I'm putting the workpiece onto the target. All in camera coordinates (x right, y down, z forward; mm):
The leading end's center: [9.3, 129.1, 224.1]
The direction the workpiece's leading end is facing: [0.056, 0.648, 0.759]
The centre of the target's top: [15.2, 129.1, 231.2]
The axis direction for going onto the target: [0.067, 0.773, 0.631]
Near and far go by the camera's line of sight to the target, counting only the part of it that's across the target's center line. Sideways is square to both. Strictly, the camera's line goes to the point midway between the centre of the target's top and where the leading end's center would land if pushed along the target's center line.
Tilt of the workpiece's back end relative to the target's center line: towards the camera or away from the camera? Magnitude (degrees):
10.3° towards
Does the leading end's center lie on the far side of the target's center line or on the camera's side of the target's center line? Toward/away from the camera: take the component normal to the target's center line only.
camera's side
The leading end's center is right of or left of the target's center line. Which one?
left
